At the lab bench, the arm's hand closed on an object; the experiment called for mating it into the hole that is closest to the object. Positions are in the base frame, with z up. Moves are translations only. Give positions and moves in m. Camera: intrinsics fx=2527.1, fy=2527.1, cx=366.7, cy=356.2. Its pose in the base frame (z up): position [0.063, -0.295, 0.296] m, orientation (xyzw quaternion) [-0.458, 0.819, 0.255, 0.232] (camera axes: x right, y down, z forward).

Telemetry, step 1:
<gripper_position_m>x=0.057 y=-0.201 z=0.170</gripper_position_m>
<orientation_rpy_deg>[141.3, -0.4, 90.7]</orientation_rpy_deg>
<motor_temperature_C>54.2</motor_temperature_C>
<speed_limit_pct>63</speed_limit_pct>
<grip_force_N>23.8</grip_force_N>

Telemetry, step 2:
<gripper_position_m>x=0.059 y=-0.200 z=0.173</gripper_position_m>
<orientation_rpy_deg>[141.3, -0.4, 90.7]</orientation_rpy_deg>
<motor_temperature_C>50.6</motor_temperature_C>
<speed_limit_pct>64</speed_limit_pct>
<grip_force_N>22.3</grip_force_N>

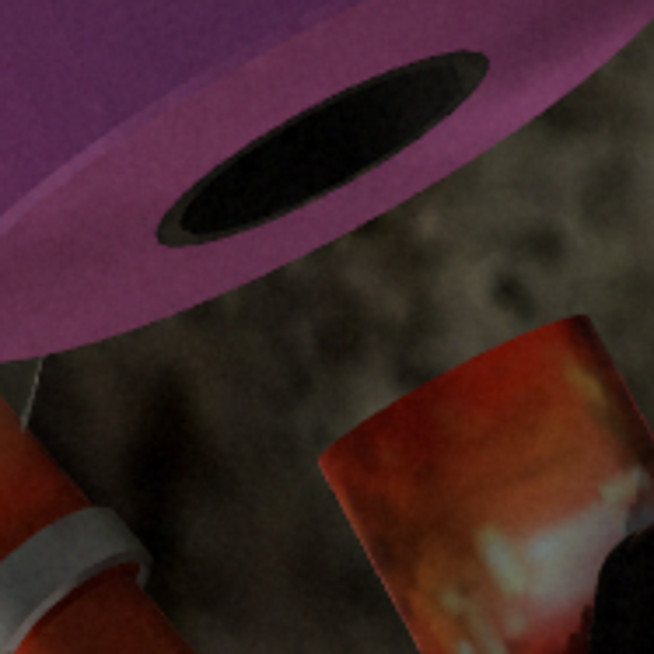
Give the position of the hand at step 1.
x=0.057 y=-0.201 z=0.170
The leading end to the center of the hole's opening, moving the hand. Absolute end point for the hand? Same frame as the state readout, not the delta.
x=0.075 y=-0.202 z=0.175
